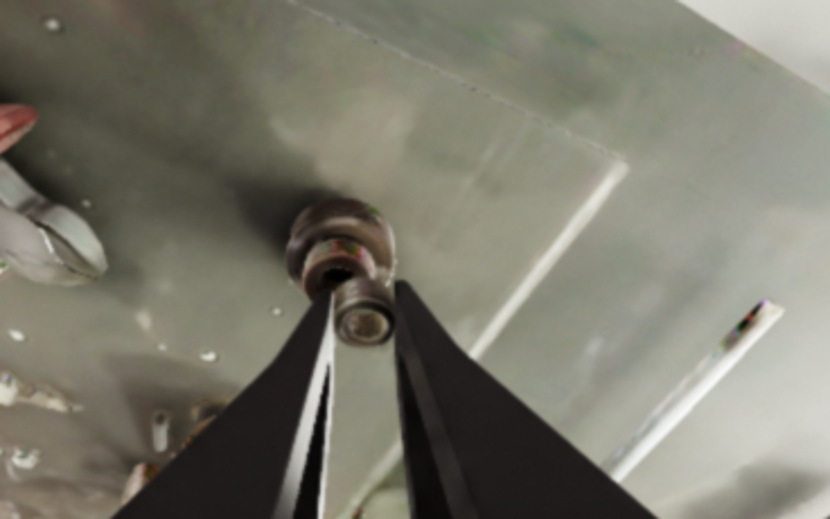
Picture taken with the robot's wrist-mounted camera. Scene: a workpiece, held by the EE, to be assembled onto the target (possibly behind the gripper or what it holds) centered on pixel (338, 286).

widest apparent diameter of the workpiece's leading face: 62 px
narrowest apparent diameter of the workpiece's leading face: 48 px
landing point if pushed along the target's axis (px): (363, 295)
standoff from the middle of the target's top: 2 mm
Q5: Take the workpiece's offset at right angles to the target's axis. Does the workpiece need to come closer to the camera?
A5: Yes.
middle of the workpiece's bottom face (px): (363, 299)
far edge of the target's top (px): (337, 315)
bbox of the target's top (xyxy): [301, 256, 375, 315]
